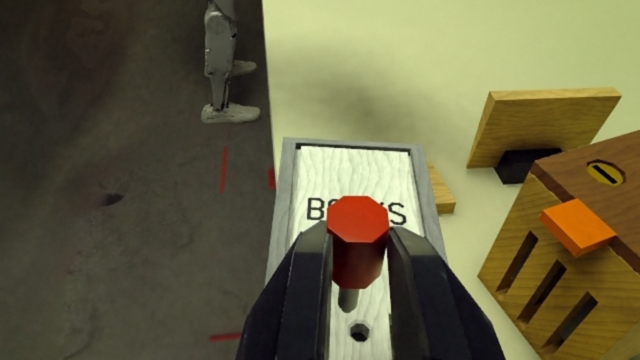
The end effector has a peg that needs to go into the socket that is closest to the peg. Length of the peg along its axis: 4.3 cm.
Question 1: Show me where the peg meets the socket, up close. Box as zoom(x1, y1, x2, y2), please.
zoom(250, 210, 400, 360)
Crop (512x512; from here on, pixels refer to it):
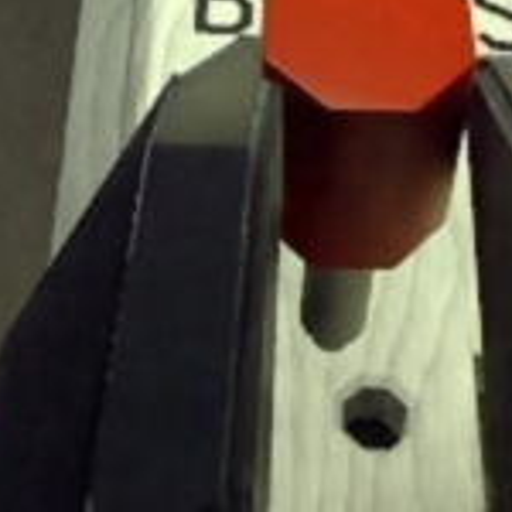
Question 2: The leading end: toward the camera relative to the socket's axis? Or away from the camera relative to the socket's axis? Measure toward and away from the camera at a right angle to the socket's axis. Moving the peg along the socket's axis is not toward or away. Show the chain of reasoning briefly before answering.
Leading end at (330, 338), socket at (376, 413)
Gap along the axis ≈ 30.0 mm
Pushed straight in, it lands at (303, 490)
Its miss has a component of 92.6 px toward the camera
Scale that way ≈ 8.89 px/mm
Offset = 92.6 / 8.89 = 10.4 mm
=> toward
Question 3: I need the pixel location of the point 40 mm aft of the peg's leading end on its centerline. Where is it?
(364, 52)
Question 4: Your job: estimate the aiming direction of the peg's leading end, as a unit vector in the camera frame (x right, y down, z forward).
[-0.02, 0.71, 0.70]
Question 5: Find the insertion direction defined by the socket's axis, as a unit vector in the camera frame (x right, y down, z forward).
[-0.05, 0.72, 0.70]
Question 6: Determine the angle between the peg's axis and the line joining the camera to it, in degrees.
30°
